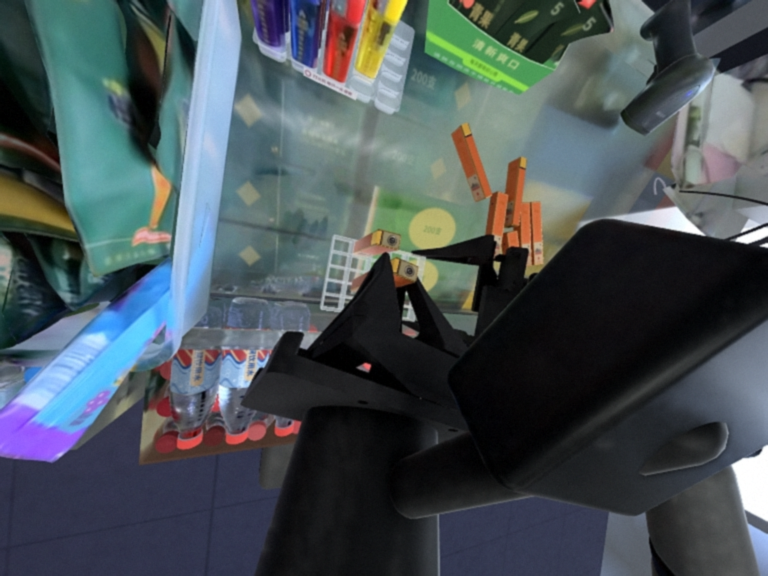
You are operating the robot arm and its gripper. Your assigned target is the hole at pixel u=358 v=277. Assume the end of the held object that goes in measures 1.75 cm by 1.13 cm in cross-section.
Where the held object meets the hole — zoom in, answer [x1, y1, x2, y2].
[310, 240, 410, 340]
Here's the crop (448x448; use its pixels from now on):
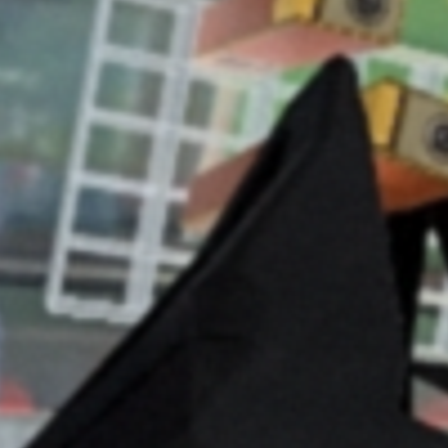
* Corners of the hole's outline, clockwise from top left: (180,131), (263,147), (253,206), (169,192)
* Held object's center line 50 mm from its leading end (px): (331,172)
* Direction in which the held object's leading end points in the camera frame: [-0.44, 0.14, 0.89]
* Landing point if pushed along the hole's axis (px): (212,212)
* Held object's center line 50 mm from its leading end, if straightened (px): (299,233)

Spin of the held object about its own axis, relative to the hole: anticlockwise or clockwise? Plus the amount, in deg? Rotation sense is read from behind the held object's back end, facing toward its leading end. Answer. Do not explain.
Clockwise, 8.8°

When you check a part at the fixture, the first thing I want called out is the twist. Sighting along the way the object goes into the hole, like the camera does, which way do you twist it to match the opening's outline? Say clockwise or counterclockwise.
counterclockwise

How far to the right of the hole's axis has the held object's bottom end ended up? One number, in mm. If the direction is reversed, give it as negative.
-1.1

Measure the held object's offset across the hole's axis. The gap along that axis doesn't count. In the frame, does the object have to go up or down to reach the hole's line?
It has to go up in the frame.

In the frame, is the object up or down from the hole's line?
It's down from the line in the frame.

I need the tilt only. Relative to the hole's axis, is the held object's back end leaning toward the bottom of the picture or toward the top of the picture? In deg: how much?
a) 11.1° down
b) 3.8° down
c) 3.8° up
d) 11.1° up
d

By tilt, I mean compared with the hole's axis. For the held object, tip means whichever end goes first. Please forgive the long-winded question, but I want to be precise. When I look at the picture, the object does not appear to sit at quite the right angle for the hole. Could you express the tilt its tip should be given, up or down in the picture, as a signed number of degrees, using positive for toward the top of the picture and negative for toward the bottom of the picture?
+11.1°

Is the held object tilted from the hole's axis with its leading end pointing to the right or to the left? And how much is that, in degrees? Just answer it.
Left, 6.9°

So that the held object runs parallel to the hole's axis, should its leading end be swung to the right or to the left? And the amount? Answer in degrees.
Right, 6.9°
